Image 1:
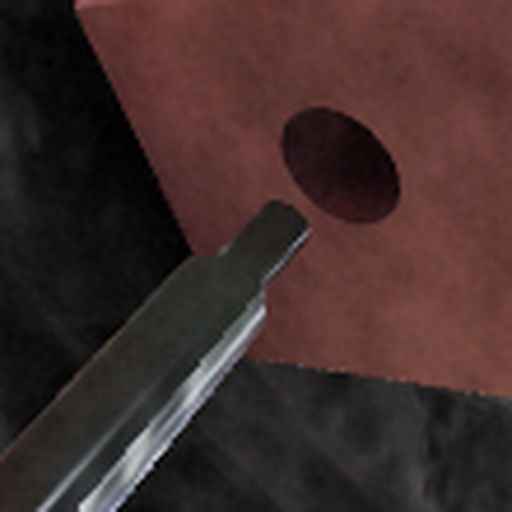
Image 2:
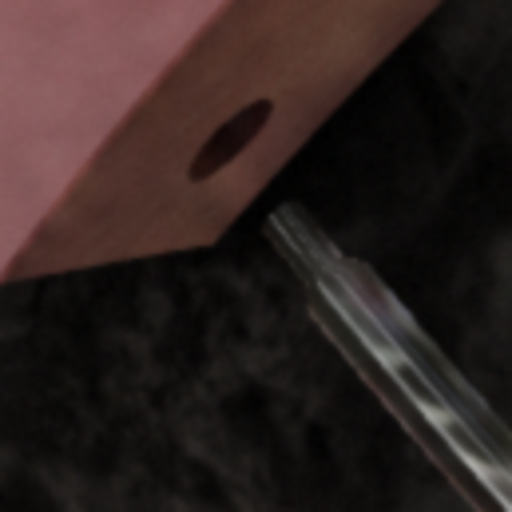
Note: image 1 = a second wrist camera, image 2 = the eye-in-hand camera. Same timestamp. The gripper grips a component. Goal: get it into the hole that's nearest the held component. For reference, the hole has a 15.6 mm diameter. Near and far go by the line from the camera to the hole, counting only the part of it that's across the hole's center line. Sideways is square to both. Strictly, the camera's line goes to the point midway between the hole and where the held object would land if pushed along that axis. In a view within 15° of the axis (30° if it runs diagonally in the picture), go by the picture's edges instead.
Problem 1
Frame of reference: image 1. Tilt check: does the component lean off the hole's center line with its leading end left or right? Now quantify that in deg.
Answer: Left, 2 degrees

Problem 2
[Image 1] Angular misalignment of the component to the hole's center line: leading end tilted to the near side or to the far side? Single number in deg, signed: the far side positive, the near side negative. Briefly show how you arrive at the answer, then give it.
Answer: If it were straight, the component would be seen about 53° from end-on
It's seen about 46° from end-on
Its tail end leans 53 - 46 = 7° to the near side, so its leading end points to the far side
So: 7

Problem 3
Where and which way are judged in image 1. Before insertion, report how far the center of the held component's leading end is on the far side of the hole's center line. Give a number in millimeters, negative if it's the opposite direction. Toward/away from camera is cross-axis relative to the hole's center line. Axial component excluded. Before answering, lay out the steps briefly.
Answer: Image 1: leading end at (284, 224), hole at (339, 167)
Image 2: leading end at (280, 215), hole at (230, 140)
Let g be the gap along the axis, d the offset away from image 1's camera, and s the offset to the right in image 1
s ≈ 0.0 mm
In image 1 it looks 8.2 mm out along the axis: 0.76 g + 0.65 d = 8.2
In image 2 it looks 1.9 mm across the axis (down is positive): -0.76 d - 0.65 s = 1.9
Solving: g = 12.9 mm, d = -2.5 mm
So: -2.5

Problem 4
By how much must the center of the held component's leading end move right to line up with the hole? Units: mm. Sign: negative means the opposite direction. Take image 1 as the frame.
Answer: 0.0
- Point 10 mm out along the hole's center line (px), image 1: (289, 218)
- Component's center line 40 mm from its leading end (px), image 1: (52, 490)
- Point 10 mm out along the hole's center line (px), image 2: (277, 191)
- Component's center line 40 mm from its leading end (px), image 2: (470, 444)
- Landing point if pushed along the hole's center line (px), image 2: (217, 147)
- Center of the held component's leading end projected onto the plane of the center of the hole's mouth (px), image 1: (350, 156)

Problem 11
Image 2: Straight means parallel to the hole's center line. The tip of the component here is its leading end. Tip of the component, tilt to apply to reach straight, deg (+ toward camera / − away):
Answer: 6°

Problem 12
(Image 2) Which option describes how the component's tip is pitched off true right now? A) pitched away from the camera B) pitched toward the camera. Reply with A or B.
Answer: A

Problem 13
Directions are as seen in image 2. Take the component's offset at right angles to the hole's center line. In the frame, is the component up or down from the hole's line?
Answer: It's down from the line in the frame.

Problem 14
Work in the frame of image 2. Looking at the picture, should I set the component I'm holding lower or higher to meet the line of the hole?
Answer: higher

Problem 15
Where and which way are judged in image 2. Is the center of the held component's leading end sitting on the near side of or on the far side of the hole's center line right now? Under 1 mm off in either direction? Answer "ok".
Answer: Near side

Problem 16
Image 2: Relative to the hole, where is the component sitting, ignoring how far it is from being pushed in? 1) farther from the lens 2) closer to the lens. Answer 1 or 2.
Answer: 2
